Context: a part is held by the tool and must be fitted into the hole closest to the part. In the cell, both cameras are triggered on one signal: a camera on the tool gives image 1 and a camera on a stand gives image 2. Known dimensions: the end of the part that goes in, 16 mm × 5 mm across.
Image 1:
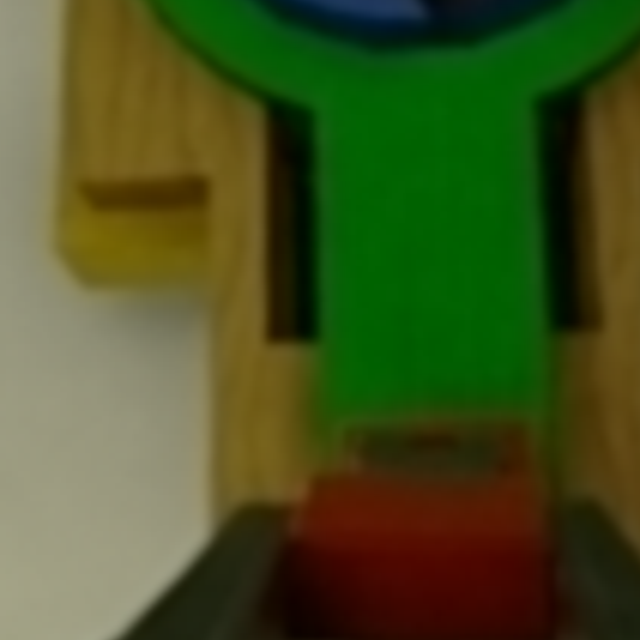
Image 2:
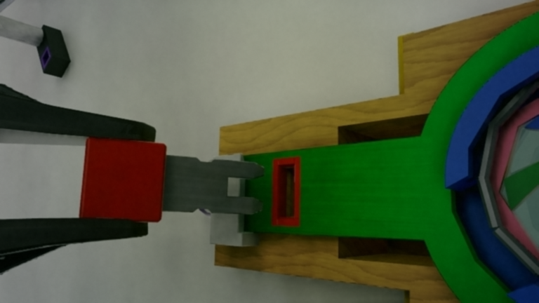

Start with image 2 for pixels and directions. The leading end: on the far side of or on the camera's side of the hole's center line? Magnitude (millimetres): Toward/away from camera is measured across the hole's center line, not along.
Camera's side, 0.3 mm
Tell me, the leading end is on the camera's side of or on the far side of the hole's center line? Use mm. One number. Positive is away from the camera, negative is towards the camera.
-0.3
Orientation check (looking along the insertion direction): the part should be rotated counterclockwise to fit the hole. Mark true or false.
True
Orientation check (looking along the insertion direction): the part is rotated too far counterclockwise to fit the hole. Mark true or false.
False
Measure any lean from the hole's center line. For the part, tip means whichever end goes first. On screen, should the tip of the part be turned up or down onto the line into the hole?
down
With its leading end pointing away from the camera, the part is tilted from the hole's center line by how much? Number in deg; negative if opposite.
-25
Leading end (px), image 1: (433, 444)
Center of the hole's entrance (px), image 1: (437, 468)
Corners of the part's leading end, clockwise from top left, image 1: (368, 429), (498, 430), (498, 460), (368, 458)
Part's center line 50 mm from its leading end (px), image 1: (420, 589)
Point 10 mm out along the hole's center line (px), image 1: (435, 451)
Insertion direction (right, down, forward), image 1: [0.06, 0.30, 0.95]
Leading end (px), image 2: (262, 188)
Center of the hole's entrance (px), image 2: (285, 191)
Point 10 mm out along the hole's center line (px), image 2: (266, 189)
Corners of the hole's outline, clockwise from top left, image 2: (278, 166), (293, 165), (293, 217), (277, 217)
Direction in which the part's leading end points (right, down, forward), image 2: [0.91, 0.09, 0.40]
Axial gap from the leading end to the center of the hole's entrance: 12.1 mm
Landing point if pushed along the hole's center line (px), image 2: (286, 191)
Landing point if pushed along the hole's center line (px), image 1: (436, 465)
